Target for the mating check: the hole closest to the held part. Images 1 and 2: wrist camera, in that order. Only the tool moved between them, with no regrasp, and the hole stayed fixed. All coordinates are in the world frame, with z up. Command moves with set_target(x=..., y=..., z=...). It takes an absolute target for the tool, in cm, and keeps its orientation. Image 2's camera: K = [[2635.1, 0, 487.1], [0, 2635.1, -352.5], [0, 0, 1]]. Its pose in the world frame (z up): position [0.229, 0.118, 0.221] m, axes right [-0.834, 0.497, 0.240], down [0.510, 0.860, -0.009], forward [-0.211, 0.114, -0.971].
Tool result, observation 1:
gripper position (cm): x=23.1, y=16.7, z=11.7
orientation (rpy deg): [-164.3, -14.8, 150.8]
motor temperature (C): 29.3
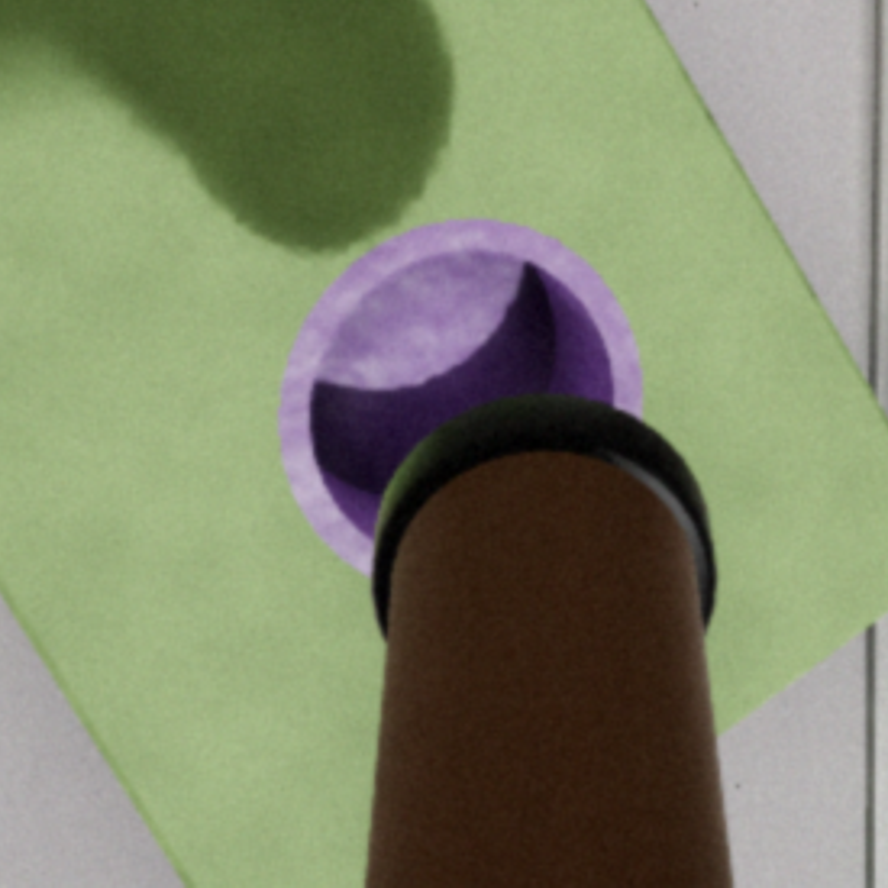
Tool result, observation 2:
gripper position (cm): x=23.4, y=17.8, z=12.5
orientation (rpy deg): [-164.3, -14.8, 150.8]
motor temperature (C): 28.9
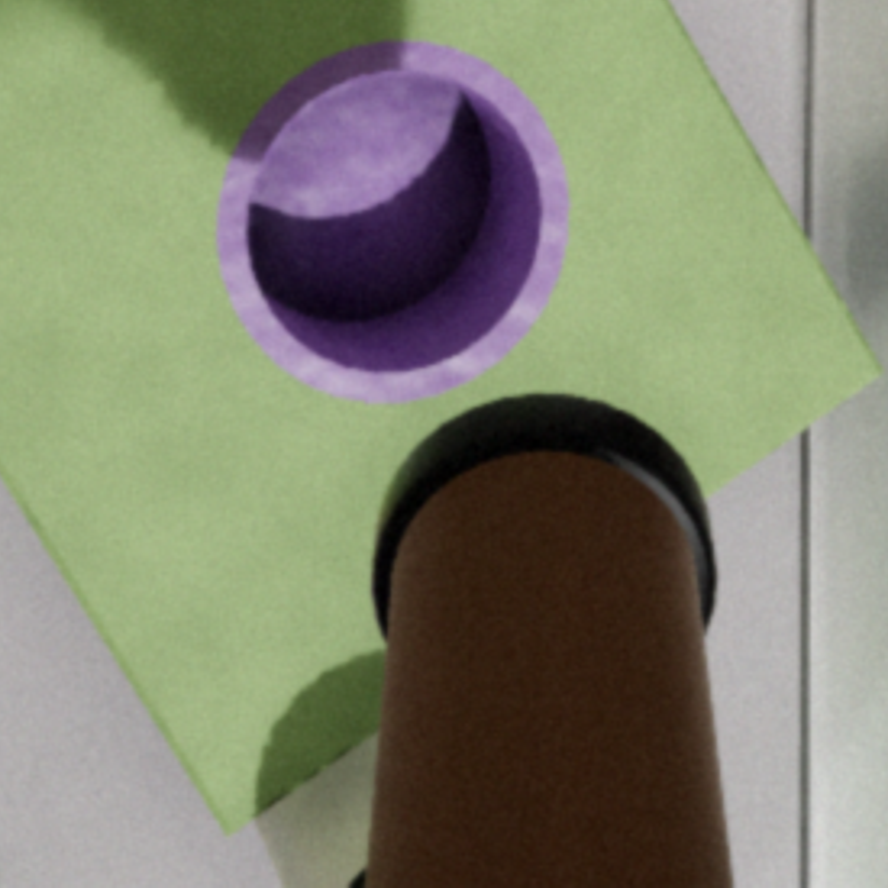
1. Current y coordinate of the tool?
17.8
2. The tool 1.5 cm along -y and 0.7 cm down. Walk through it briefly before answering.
Now at x=23.4, y=17.8, z=12.5
Move by x=0.0, y=-1.5, z=-0.7
x: 23.4 + 0.0 = 23.4
y: 17.8 - 1.5 = 16.3
z: 12.5 - 0.7 = 11.8
=> set_target(x=23.4, y=16.3, z=11.8)
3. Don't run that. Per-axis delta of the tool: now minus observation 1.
x=0.3, y=1.1, z=0.8
